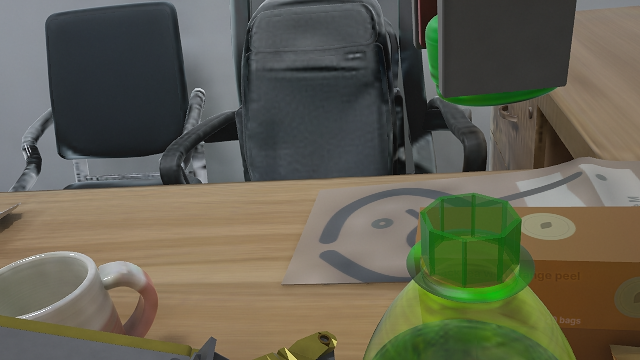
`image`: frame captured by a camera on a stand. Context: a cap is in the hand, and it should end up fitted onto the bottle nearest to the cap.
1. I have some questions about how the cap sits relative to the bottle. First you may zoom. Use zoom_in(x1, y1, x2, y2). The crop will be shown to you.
zoom_in(320, 30, 640, 350)
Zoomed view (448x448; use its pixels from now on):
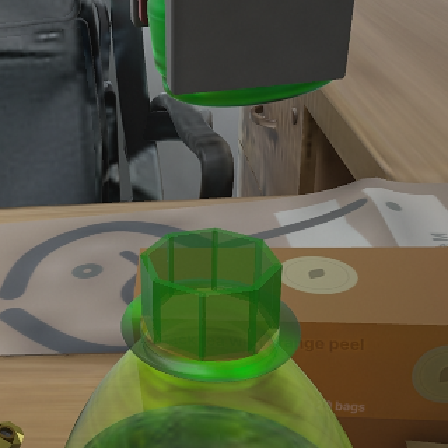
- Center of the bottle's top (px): [209, 259]
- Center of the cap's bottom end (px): [250, 75]
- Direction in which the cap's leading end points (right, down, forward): [0.22, 0.88, 0.43]
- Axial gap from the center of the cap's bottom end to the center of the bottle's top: 32.5 mm
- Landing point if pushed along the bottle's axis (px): [245, 249]
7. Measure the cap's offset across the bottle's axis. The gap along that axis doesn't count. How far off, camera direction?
4.2 mm too far from the camera.
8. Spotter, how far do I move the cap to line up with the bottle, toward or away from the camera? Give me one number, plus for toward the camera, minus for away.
+4.2 mm
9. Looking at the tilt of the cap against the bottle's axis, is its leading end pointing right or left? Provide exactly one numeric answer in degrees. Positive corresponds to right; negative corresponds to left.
6
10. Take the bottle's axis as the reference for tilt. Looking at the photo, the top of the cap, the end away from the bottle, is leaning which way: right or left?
left
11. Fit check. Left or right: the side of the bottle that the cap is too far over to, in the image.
Right
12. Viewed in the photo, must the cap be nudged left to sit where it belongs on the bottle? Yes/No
Yes
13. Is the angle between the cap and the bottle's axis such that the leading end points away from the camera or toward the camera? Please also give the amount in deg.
Away, 2°
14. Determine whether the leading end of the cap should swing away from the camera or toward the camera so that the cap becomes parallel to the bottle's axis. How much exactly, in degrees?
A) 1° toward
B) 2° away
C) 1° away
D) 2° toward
D
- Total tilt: 6°
